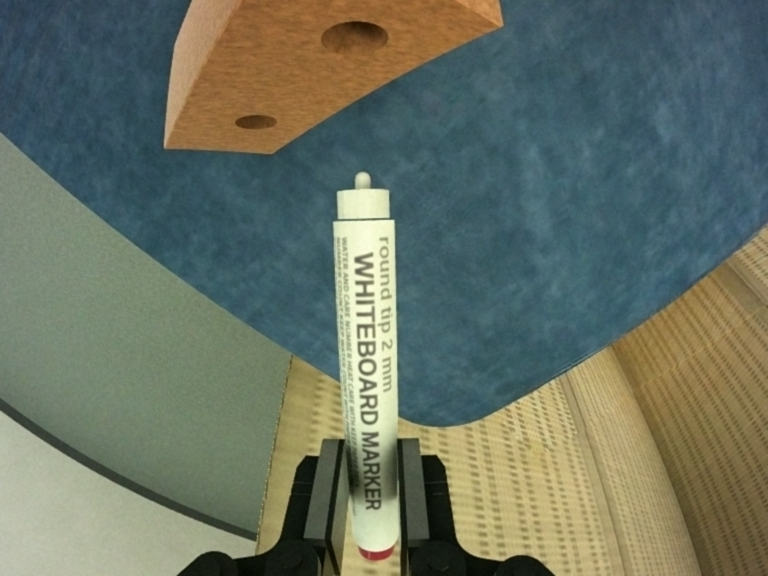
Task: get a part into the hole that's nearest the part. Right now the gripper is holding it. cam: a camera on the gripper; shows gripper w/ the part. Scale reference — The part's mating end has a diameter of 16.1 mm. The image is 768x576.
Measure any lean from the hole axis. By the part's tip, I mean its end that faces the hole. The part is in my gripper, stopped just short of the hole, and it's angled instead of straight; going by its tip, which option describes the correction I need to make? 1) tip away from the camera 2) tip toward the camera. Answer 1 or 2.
1
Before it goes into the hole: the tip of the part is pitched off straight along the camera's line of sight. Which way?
Toward the lens
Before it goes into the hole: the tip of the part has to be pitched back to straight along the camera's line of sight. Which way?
Away from the lens
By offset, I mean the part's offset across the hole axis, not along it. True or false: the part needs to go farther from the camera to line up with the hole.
False
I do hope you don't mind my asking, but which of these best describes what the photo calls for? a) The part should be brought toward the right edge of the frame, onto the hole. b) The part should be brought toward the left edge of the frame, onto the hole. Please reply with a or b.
b
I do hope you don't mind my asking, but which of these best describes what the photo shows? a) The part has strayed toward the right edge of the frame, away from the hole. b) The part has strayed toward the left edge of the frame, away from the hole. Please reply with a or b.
a
